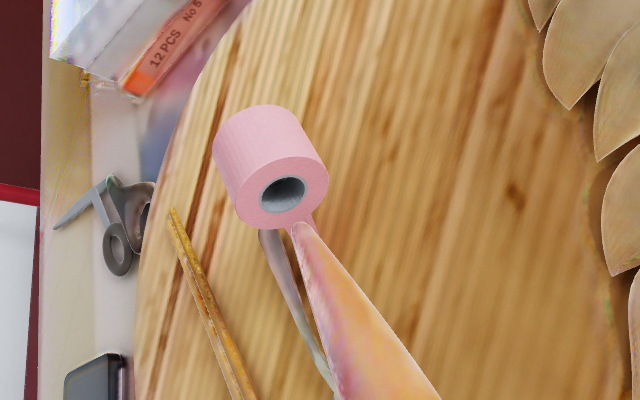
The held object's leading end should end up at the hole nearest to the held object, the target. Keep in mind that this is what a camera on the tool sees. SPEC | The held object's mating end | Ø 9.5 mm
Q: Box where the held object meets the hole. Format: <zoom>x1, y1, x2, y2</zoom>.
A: <zoom>200, 130, 400, 330</zoom>
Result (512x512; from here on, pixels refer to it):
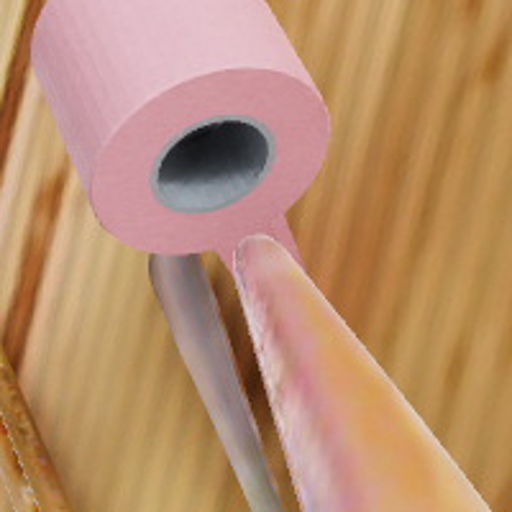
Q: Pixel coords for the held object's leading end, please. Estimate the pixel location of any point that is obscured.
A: (250, 244)
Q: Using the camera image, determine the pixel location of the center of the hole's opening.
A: (213, 165)
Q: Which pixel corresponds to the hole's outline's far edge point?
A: (230, 199)
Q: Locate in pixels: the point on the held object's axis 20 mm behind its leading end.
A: (307, 355)
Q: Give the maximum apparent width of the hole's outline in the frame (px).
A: 117
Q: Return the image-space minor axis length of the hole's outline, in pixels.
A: 78
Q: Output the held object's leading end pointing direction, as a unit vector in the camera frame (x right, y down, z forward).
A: [-0.35, -0.62, 0.70]
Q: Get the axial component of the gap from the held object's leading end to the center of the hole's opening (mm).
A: 15.1
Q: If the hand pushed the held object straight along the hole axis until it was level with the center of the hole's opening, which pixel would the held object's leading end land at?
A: (209, 163)
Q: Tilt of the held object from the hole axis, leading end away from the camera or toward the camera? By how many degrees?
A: 4.6° away
